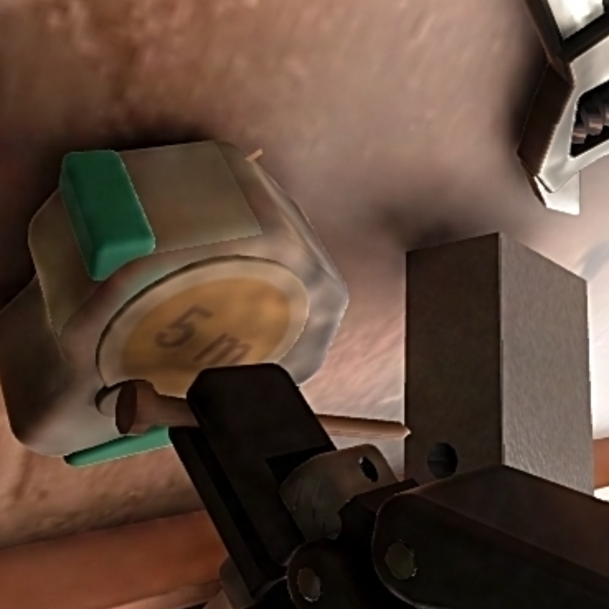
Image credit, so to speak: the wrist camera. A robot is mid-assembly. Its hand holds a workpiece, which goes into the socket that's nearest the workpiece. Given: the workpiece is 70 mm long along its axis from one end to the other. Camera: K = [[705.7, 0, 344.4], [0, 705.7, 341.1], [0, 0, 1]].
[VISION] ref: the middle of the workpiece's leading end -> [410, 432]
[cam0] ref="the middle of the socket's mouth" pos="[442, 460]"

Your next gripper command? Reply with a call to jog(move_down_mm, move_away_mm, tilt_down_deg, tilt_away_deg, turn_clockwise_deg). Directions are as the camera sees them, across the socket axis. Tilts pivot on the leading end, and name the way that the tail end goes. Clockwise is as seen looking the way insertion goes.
jog(6.5, 2.8, 0, -11, 0)
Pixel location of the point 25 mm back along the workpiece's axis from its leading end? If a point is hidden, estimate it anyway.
[328, 425]
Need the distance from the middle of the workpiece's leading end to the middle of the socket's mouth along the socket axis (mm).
19.1 mm
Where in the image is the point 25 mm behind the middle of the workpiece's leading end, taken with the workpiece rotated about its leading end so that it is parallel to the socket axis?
[343, 425]
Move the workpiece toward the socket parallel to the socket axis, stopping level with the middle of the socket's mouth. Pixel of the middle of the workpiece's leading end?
[452, 436]
